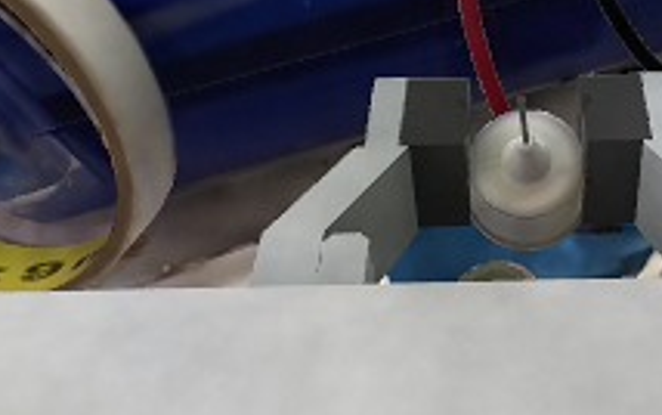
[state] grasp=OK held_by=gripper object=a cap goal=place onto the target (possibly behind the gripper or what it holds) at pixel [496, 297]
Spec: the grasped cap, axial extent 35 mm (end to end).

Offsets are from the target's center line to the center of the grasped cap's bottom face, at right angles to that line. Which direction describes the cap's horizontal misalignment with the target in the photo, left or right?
Right

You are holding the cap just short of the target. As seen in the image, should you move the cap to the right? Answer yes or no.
No

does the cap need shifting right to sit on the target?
no

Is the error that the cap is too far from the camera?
Yes

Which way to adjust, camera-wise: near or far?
Near.
